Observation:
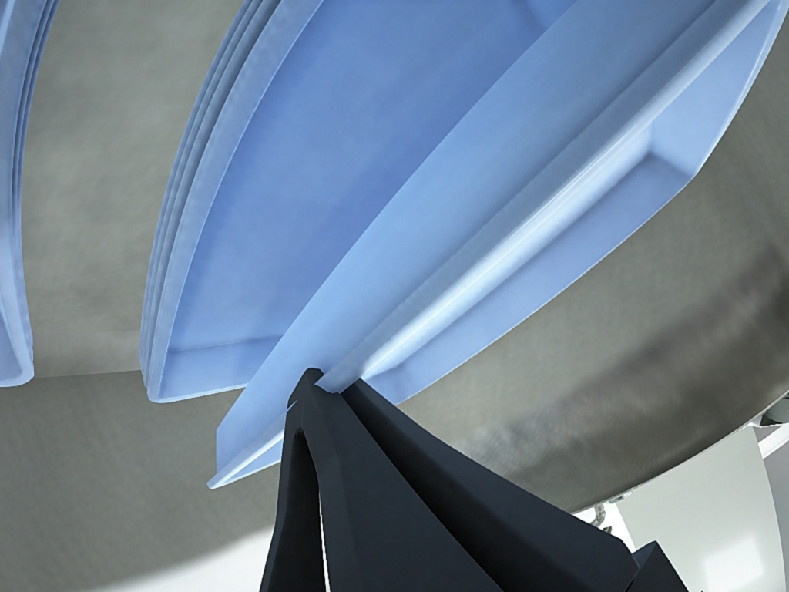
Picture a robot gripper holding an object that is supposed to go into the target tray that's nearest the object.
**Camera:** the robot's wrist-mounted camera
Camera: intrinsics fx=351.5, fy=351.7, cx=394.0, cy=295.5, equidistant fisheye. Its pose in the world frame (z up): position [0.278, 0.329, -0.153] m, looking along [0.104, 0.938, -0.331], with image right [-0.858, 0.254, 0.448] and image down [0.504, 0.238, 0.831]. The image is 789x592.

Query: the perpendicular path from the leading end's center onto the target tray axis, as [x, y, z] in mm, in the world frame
[18.2, -7.2, 0.0]
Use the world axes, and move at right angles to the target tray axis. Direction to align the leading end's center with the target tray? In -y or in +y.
-y
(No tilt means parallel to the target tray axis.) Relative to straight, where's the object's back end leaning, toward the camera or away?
It's leaning away from the camera.
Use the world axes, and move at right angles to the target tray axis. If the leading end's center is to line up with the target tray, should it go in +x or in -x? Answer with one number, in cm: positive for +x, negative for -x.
1.8
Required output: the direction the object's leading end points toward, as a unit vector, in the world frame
[0.06, -0.04, -1.00]
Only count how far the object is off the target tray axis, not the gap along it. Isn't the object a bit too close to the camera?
No
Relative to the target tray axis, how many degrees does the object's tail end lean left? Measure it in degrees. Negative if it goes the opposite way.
-3
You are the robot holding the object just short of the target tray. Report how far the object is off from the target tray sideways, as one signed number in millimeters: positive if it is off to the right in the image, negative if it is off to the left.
+18 mm
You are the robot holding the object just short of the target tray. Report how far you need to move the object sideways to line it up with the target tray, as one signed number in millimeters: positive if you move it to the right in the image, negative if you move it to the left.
-18 mm
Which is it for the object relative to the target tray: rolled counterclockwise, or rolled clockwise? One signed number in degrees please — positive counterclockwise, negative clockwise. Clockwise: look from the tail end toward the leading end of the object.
0
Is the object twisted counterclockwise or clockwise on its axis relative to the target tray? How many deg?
0°
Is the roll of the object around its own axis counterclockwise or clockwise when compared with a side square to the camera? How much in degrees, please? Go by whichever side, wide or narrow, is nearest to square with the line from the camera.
Counterclockwise, 28°
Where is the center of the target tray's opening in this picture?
x=387, y=263
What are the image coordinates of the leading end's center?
x=444, y=285
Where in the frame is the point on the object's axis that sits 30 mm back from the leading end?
x=478, y=337
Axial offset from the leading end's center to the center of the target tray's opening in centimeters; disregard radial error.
2.2 cm
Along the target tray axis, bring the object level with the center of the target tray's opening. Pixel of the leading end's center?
x=422, y=249
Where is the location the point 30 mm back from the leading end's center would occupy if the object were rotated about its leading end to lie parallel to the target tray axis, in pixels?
x=475, y=338
